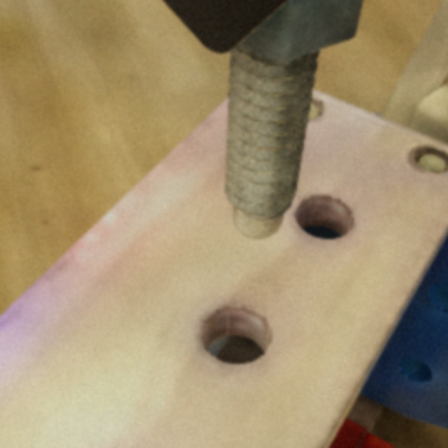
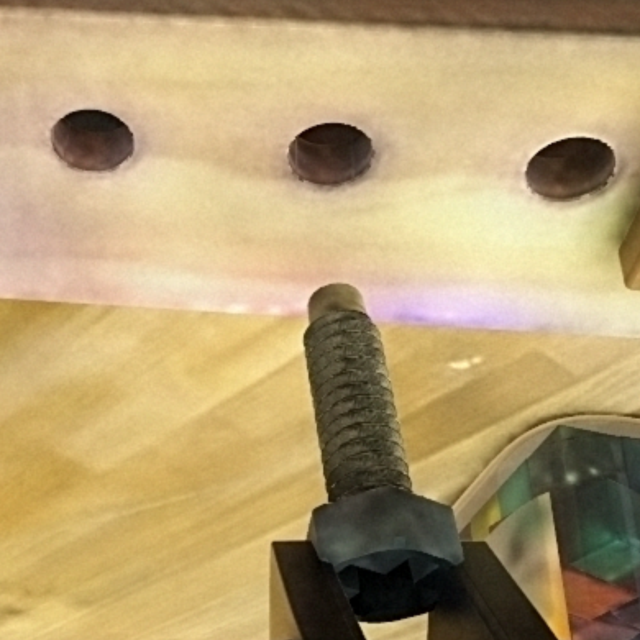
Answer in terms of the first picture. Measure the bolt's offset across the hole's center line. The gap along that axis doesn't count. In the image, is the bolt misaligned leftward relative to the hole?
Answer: No
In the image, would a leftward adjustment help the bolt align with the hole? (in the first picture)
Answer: Yes
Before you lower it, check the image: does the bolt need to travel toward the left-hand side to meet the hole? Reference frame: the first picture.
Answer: Yes
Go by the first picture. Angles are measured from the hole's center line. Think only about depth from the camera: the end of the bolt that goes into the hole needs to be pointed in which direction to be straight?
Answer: Toward the camera
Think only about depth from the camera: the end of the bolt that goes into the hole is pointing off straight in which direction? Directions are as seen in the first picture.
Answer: Away from the camera
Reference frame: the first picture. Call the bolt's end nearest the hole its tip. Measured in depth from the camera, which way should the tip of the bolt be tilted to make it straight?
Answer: Toward the camera
